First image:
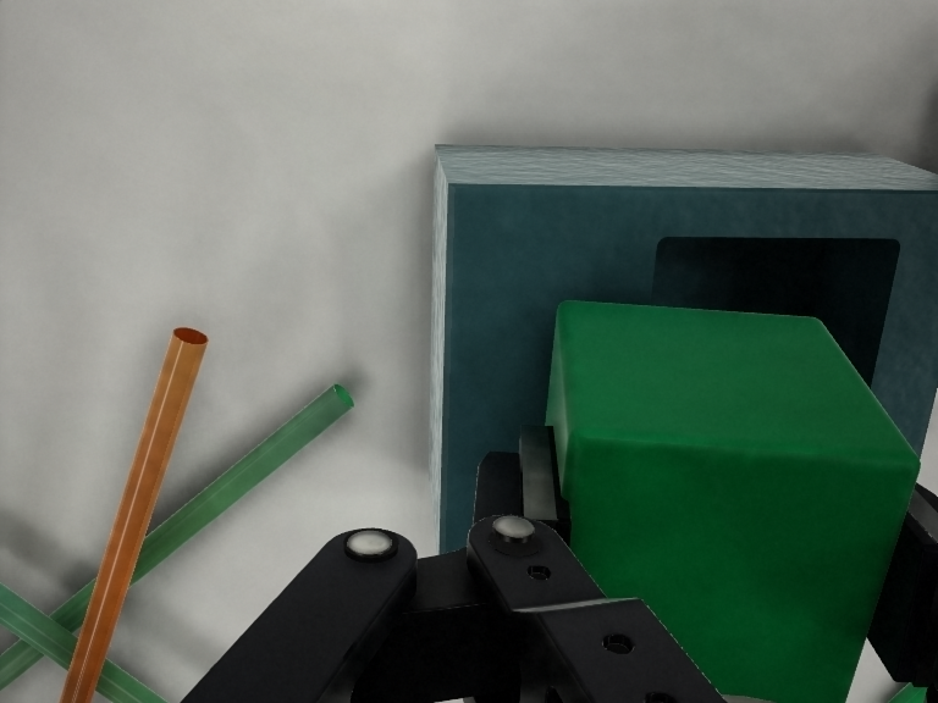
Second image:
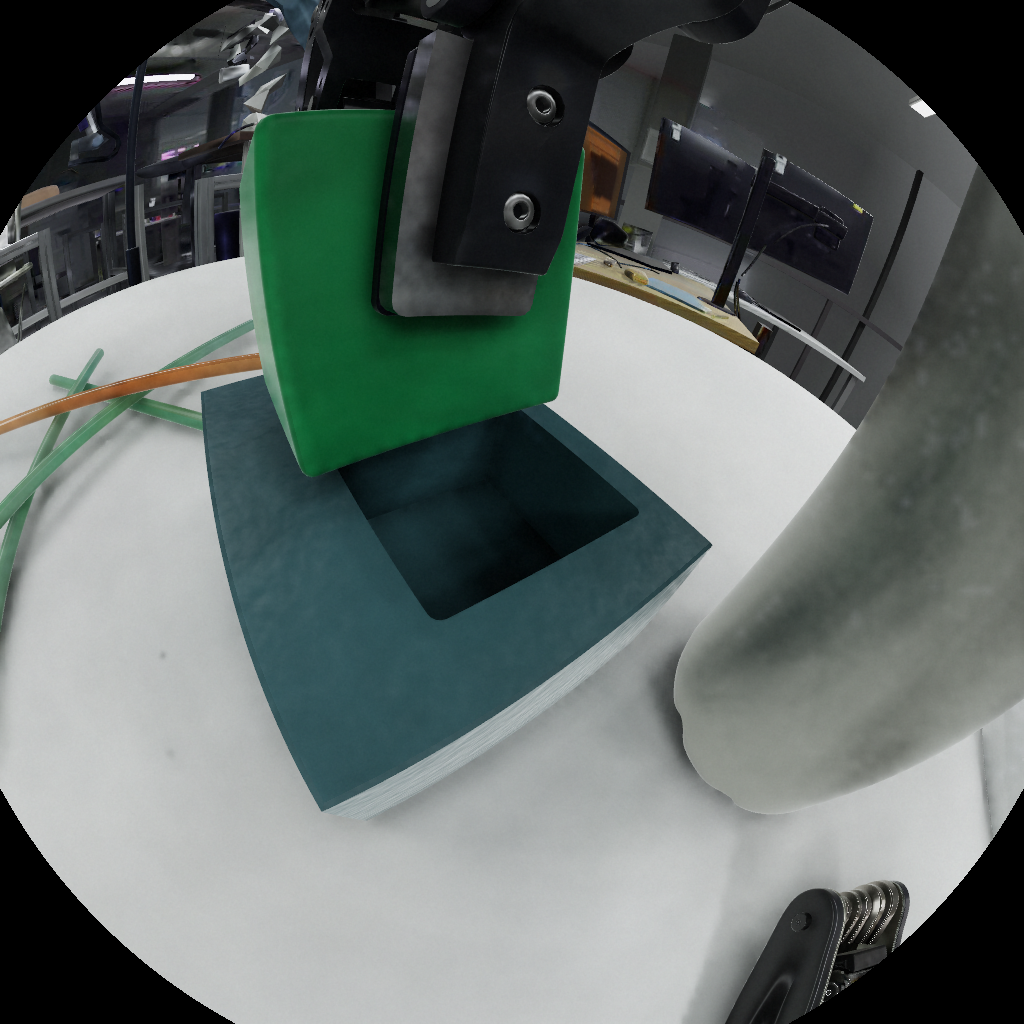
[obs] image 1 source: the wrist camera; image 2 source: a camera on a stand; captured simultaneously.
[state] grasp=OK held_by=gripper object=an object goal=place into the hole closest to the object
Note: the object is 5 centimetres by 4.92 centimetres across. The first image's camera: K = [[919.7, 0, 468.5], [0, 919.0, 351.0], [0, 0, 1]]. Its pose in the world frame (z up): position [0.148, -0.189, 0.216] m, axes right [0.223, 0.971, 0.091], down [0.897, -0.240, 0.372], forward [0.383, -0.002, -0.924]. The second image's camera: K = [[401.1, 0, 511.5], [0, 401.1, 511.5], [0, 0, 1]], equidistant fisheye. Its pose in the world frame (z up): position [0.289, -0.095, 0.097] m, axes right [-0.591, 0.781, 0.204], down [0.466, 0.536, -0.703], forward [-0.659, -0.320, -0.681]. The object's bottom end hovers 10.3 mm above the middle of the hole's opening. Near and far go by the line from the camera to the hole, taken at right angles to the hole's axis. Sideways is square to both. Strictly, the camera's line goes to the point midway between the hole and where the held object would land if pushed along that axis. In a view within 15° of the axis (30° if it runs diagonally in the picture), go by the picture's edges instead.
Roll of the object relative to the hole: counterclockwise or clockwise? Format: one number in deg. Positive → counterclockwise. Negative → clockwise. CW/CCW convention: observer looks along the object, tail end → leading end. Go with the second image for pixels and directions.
-1
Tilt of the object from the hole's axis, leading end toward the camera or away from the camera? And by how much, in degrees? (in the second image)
Toward, 4°
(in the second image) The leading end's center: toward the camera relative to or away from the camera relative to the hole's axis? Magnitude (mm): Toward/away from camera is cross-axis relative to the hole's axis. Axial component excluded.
Away, 13.2 mm
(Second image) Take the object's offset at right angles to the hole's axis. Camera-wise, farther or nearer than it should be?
Farther
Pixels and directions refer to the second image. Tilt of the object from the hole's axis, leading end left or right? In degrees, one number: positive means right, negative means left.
8
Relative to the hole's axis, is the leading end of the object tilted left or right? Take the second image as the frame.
Right
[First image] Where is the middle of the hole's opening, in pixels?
(762, 356)
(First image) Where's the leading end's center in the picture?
(669, 420)
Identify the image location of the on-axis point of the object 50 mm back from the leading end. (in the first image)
(717, 589)
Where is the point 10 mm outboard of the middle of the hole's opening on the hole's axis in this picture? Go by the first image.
(781, 376)
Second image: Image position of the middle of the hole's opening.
(479, 473)
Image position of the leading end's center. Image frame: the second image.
(393, 388)
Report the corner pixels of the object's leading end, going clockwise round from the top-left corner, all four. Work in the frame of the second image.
(266, 386), (441, 342), (561, 402), (306, 485)
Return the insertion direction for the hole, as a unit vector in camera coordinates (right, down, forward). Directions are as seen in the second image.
[-0.20, 0.70, 0.68]
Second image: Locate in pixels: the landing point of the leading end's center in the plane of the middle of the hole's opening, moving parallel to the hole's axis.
(392, 428)
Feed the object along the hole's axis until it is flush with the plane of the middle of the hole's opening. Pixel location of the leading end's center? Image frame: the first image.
(655, 398)
